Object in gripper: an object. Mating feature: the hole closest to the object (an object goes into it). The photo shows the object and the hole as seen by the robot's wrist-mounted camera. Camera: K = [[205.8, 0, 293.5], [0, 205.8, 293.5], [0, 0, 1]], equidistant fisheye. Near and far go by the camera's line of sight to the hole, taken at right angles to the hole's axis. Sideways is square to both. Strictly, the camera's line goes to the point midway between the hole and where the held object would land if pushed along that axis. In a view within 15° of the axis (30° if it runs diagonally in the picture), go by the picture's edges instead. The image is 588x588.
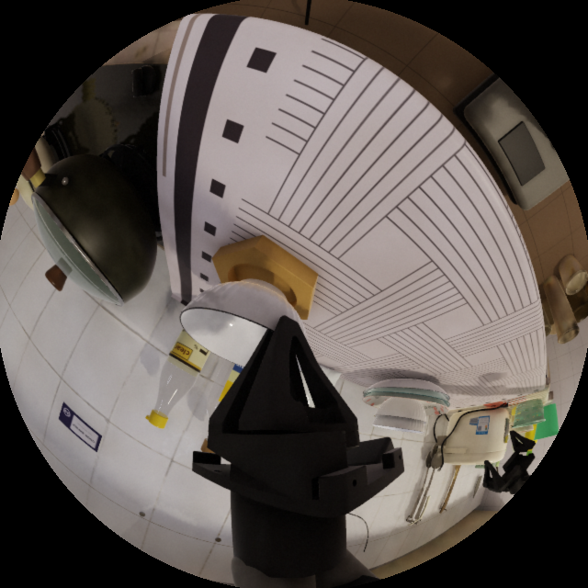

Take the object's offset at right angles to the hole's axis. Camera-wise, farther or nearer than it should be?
Nearer

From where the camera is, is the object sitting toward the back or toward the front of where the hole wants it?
front

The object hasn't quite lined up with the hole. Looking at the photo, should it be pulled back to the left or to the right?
It should be pulled back to the left.

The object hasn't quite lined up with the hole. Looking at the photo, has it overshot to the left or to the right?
It has overshot to the right.

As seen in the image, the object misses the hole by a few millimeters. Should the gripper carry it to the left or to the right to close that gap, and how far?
To the left, 3.4 mm

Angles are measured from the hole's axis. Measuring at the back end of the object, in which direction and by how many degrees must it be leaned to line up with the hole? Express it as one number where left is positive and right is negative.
+4°

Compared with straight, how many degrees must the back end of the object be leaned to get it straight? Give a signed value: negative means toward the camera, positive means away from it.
+6°

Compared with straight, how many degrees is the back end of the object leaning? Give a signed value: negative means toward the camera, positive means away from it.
-6°
